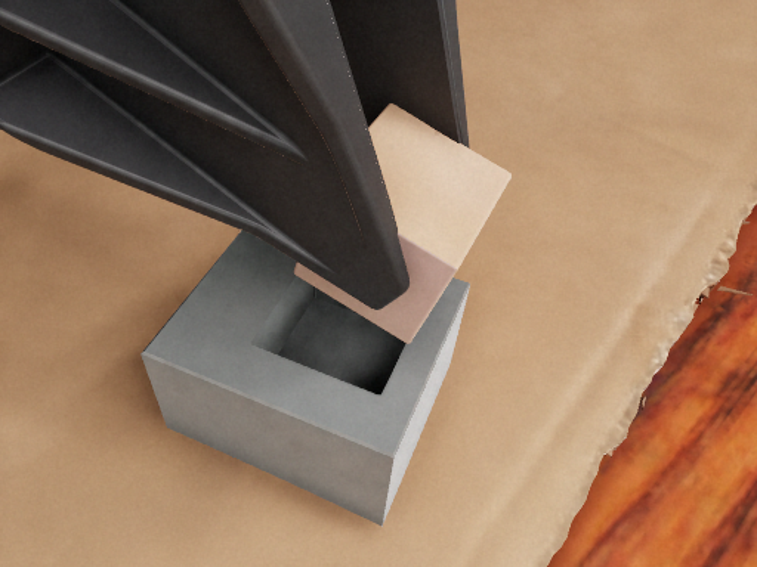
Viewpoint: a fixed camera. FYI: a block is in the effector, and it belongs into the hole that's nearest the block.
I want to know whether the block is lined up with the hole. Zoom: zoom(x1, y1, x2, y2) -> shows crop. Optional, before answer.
zoom(210, 70, 610, 470)
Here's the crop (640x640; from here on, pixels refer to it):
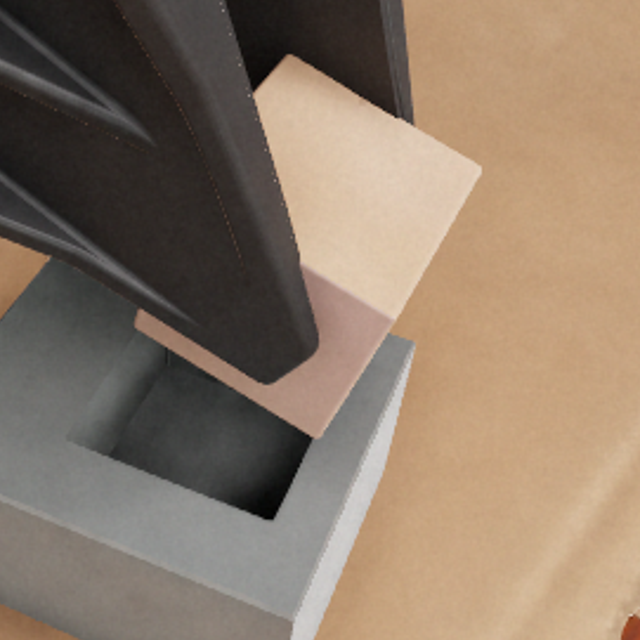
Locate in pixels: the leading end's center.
(273, 312)
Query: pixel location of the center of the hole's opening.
(214, 396)
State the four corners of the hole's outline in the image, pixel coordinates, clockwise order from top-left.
(165, 290), (353, 356), (272, 522), (62, 439)
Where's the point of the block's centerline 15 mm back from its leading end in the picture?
(304, 247)
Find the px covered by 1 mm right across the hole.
7.3
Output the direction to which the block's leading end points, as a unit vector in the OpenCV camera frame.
[-0.26, 0.53, 0.81]
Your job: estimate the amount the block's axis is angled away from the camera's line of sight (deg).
37.9
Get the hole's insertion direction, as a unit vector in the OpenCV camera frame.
[-0.06, 0.66, 0.75]
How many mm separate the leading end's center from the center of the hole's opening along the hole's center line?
6.4 mm
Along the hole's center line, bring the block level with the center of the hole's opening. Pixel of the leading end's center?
(270, 342)
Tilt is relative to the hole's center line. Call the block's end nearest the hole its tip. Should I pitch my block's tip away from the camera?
No.
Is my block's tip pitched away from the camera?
Yes.
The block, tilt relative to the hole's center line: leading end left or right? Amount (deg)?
11.9 deg left
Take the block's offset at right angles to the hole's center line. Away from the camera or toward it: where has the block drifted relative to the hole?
Away from it
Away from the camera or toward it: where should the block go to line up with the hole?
Toward it
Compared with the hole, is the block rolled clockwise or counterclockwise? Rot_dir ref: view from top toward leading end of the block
clockwise
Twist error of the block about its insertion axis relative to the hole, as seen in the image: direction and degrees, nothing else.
clockwise 4.0°
